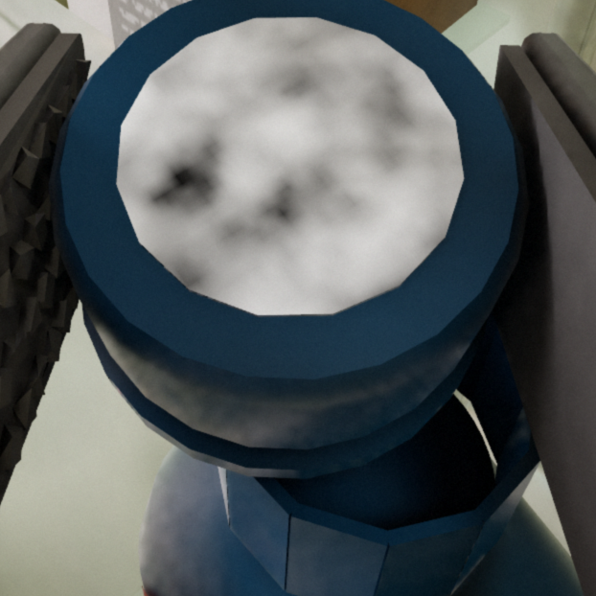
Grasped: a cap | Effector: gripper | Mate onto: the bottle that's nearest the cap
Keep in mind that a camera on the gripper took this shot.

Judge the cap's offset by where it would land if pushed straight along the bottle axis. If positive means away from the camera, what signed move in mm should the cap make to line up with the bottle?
-6 mm
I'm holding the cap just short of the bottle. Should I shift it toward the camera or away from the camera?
I should shift it toward the camera.
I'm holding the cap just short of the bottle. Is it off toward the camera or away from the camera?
It's off away from the camera.
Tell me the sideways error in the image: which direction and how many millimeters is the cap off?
Left, 11 mm
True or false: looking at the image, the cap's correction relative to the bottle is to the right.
True
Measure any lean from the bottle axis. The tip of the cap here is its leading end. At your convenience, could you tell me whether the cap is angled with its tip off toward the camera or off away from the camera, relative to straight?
Away
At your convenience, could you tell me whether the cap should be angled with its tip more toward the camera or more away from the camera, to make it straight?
Toward
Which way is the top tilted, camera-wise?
Toward the camera.
